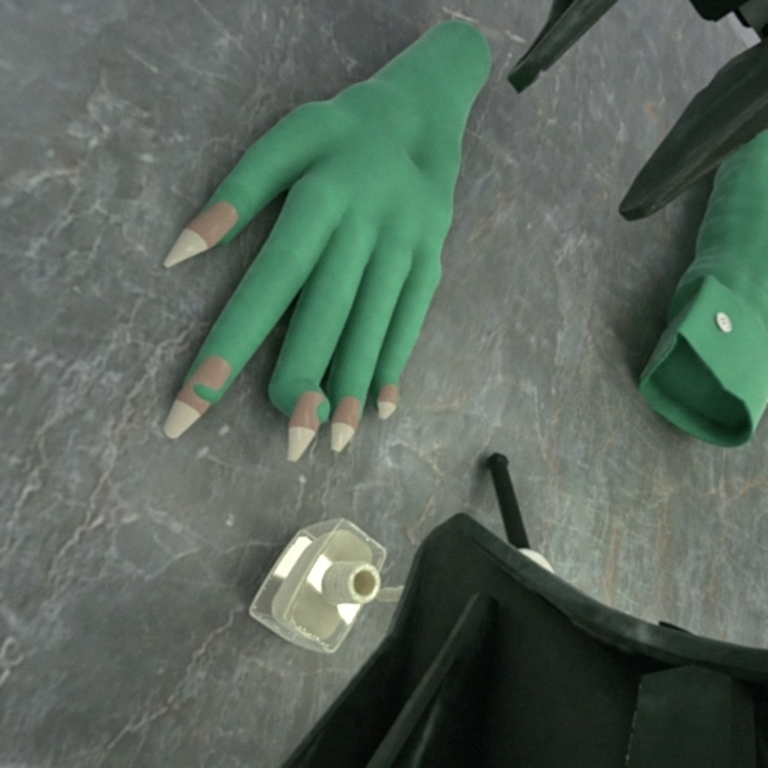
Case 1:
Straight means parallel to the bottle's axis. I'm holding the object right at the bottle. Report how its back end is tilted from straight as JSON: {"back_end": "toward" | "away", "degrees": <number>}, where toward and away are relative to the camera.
{"back_end": "toward", "degrees": 3}
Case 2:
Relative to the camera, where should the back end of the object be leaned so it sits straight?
Away from the camera
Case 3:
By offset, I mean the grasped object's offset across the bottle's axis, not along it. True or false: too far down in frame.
True
